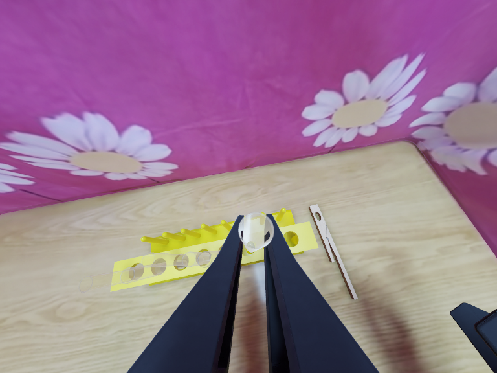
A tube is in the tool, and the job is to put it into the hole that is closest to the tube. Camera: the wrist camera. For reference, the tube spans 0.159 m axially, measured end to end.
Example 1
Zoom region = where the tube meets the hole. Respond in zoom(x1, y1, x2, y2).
zoom(200, 190, 300, 290)
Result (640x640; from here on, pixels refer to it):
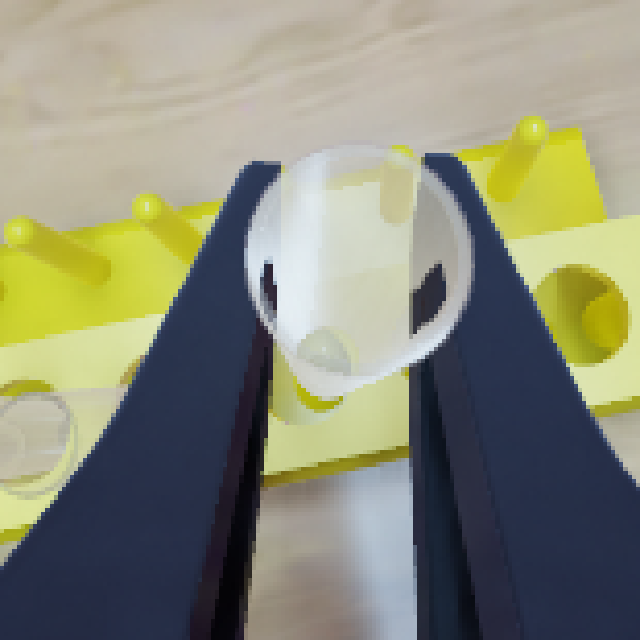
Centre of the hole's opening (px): (302, 372)
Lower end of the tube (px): (327, 363)
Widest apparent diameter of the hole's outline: 106 px
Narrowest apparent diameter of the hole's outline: 97 px
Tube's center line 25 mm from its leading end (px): (328, 358)
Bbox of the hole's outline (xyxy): [253, 320, 351, 426]
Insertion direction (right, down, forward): [0.06, 0.40, 0.92]
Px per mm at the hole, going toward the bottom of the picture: 4.7

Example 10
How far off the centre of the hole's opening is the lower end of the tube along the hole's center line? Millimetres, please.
Hard to tell from nearly end-on: probably 12 to 37 mm. A look from the side would settle it.
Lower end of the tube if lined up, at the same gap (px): (294, 367)
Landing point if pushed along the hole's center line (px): (331, 368)
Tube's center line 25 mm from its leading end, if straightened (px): (320, 357)

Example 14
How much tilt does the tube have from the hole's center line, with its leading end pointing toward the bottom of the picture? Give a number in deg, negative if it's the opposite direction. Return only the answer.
-0.4
